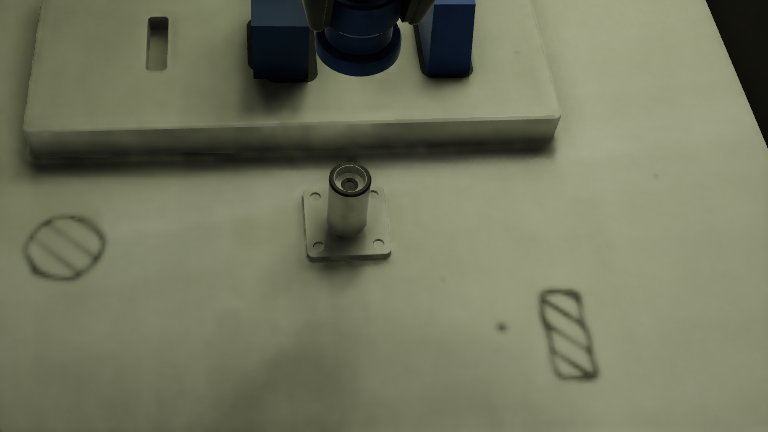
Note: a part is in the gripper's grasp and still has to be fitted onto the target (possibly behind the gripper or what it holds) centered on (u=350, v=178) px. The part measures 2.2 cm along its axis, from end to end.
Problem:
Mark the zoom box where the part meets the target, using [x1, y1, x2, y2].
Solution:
[200, 0, 540, 340]
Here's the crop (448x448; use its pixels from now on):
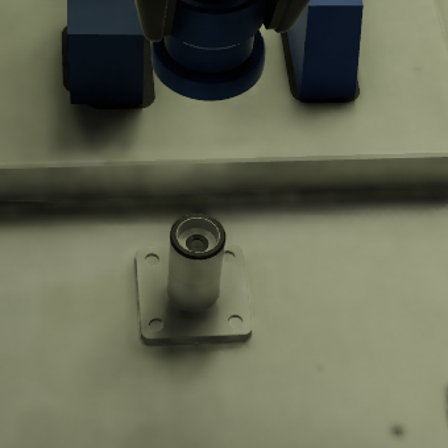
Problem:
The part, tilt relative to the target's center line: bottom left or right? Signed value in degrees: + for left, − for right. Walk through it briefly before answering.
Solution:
Bottom at (207, 62)
10 mm back along its center line: (211, 4)
If it were straight, that would be at (212, 4)
The difference has a component of 1.4 px left
At about 8.16 px/mm, that's 1.4 / 8.16 = 0.2 mm
Its back end leans asin(0.2 / 10) = 1° that way, so its bottom points right
Answer: -1
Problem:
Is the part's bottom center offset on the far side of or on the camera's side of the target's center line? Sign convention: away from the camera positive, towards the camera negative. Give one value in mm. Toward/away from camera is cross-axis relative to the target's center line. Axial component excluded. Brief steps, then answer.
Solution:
Bottom at (207, 62), target at (197, 234)
Gap along the axis ≈ 31.4 mm
Pushed straight on, it lands at (195, 208)
Its miss has a component of 25.6 px away from the camera
Scale that way ≈ 5.34 px/mm
Offset = 25.6 / 5.34 = 4.8 mm
Answer: 4.8
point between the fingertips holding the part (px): (218, 20)
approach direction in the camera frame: [-0.08, 0.55, 0.83]
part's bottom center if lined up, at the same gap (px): (210, 90)
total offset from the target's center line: 4.8 mm
